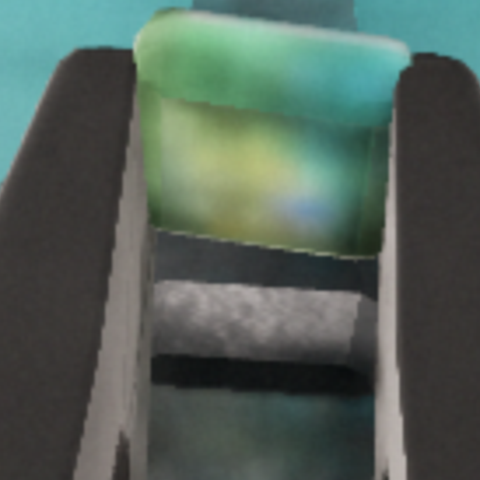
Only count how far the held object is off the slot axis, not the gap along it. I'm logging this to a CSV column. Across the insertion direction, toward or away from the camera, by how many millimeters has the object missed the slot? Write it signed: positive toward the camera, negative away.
0.9
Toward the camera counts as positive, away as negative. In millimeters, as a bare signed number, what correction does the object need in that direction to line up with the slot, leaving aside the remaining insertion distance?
-0.9
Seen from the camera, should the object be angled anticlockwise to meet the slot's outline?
Yes
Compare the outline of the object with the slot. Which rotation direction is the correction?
Counterclockwise
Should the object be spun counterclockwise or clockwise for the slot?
Counterclockwise
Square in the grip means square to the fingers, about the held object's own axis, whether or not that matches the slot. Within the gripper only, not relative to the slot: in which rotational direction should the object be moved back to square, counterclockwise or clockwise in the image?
Counterclockwise
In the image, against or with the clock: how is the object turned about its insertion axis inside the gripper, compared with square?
with the clock
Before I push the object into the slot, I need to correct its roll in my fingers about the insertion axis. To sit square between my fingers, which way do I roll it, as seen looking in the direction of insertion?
Counterclockwise
